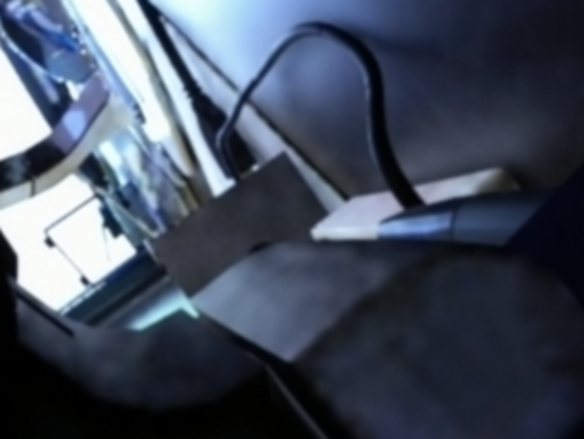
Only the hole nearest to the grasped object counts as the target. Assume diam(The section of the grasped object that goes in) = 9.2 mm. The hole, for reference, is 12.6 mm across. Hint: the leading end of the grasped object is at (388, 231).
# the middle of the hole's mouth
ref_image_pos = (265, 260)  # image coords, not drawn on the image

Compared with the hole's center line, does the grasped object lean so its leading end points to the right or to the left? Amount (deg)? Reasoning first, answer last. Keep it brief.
Leading end at (388, 231)
20 mm back along its center line: (474, 231)
If it were straight, that would be at (439, 219)
The difference has a component of 37.1 px to the right
At about 7.75 px/mm, that's 37.1 / 7.75 = 4.8 mm
Its back end leans asin(4.8 / 20) = 14° that way, so its leading end points to the left
Answer: 14° left
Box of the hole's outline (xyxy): [247, 242, 283, 278]
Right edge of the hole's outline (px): (283, 261)
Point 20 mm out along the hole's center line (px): (273, 258)

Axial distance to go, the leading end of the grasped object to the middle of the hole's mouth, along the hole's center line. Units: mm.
Can't tell exactly when looking along the axis: about 123 to 148 mm. A look from the side would settle it.
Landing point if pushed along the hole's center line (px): (265, 258)
